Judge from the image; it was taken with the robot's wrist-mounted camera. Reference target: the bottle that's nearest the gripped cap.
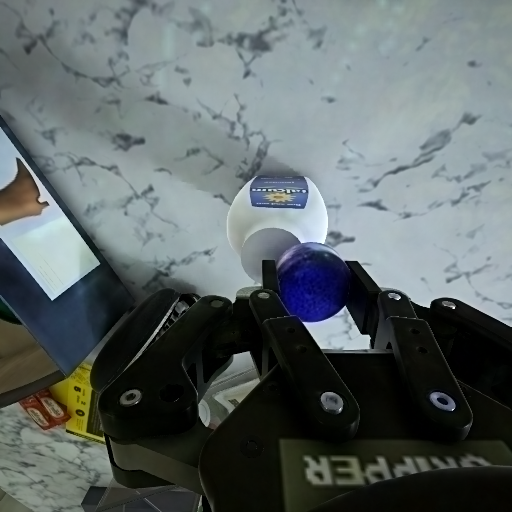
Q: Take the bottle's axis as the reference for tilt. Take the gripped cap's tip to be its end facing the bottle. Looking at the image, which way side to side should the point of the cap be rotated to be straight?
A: Right

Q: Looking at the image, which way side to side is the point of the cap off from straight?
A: Left

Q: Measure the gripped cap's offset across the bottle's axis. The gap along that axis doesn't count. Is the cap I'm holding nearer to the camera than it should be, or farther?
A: It's farther than it should be.

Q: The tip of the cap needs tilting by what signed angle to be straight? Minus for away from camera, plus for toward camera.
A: +3.2°

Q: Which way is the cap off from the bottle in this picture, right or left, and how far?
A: Right, 19.7 mm
